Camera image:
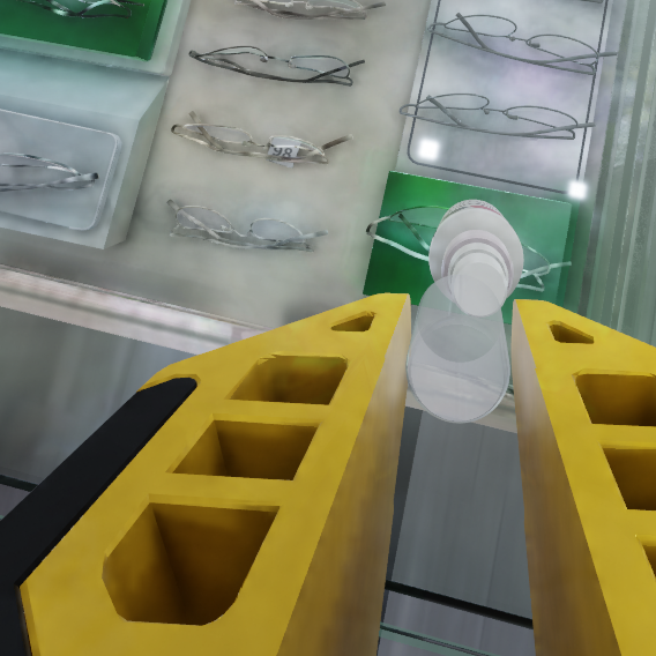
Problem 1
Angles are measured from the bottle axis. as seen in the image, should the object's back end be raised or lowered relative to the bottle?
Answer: it should be raised.
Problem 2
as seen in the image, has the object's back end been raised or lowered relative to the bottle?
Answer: it's been lowered.
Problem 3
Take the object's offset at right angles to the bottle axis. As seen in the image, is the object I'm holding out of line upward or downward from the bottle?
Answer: downward
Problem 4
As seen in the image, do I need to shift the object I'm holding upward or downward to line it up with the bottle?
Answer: upward
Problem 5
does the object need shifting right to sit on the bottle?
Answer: yes
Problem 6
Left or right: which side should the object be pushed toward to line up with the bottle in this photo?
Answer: right
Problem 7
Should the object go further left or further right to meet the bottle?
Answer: right
